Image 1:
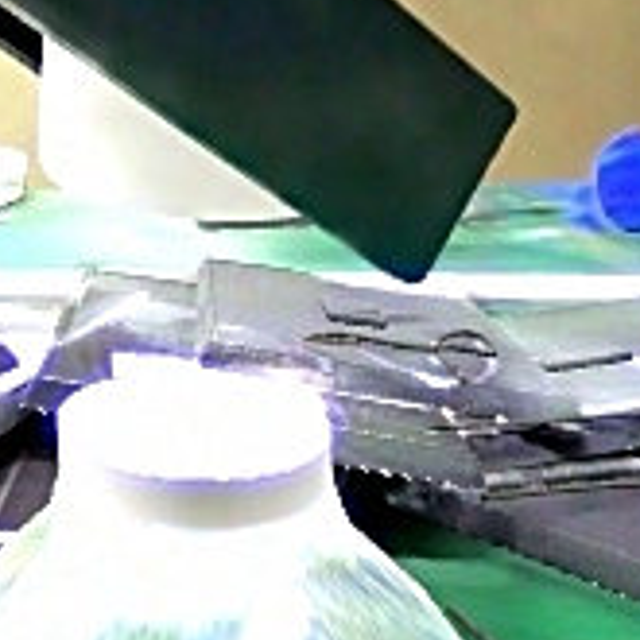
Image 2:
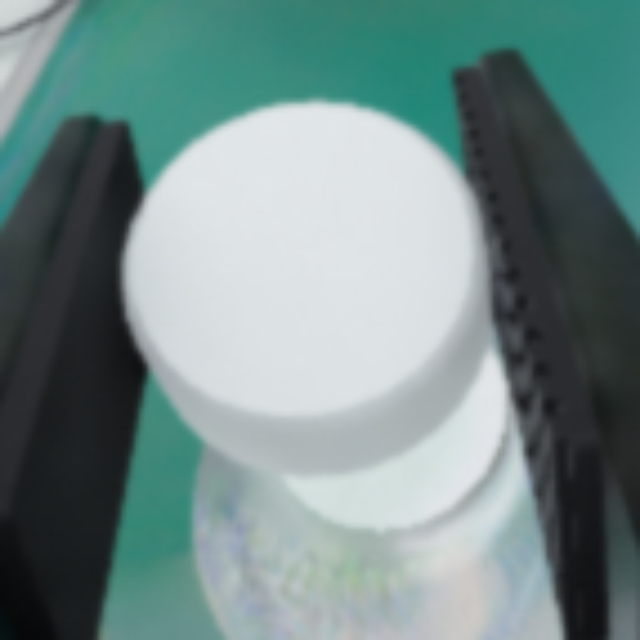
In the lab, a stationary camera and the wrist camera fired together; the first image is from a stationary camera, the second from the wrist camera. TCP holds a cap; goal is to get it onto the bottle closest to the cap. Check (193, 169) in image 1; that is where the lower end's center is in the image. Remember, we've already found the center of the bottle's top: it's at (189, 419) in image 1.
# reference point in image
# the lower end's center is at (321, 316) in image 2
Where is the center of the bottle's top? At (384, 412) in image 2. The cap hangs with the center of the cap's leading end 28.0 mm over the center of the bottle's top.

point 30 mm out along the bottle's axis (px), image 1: (170, 155)
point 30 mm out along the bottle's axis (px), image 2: (322, 337)
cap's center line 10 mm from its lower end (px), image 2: (309, 280)
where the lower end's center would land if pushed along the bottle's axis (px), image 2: (379, 389)
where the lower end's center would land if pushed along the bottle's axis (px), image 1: (211, 414)
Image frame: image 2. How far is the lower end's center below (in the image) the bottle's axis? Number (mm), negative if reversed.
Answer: -3.0
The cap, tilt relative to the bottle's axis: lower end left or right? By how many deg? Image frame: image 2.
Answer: 8 deg left
